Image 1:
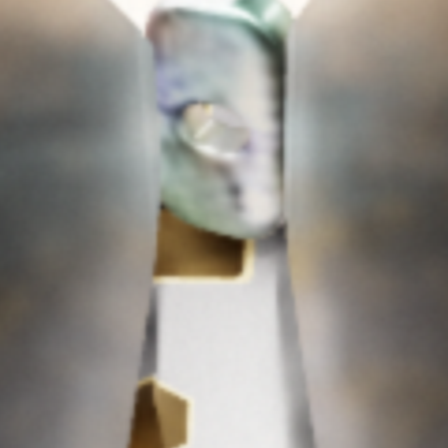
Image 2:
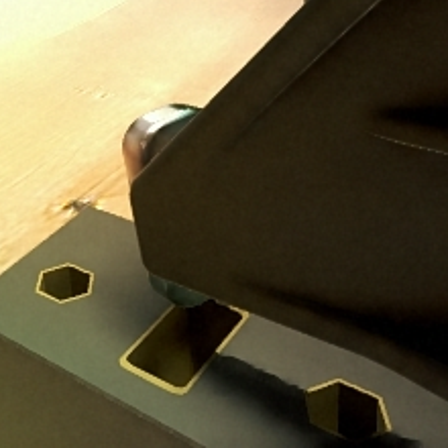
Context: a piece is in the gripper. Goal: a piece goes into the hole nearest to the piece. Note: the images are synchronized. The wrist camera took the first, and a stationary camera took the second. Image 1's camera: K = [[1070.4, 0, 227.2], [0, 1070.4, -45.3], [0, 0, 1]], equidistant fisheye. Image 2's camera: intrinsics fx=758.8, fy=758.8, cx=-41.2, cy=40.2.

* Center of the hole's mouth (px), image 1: (162, 243)
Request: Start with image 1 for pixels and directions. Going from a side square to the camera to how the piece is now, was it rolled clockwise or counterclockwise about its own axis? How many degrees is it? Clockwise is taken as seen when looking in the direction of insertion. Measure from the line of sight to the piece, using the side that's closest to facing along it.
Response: 22.4 deg clockwise
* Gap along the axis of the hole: 0.21 cm
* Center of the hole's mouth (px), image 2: (185, 337)
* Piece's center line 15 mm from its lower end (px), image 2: (179, 189)
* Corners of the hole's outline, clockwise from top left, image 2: (188, 291), (245, 314), (182, 390), (122, 360)
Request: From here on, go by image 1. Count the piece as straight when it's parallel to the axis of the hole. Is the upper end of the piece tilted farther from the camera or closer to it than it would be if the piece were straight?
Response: farther
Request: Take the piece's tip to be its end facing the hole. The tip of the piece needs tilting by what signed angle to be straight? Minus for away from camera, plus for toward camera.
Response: -8.3°
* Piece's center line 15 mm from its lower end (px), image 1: (222, 96)
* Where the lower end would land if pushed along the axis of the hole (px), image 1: (227, 233)
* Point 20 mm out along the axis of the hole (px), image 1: (142, 101)
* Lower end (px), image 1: (226, 219)
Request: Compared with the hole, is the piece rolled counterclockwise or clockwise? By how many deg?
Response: 19.0 deg clockwise
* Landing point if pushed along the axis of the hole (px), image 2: (200, 306)
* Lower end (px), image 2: (200, 293)
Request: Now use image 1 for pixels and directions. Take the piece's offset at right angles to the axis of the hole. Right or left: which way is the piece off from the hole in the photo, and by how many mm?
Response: Right, 6.3 mm
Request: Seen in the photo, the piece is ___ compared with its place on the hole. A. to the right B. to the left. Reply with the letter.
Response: A
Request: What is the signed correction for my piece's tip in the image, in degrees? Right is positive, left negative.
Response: 1.9°
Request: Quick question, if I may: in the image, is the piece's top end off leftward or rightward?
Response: It is off 1.9° rightward.
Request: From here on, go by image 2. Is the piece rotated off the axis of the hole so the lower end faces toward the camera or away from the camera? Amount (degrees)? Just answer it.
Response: 5.0 deg toward
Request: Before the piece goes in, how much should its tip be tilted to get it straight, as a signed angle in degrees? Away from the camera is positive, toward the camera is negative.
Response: +5.0°
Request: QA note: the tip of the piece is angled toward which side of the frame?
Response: Right
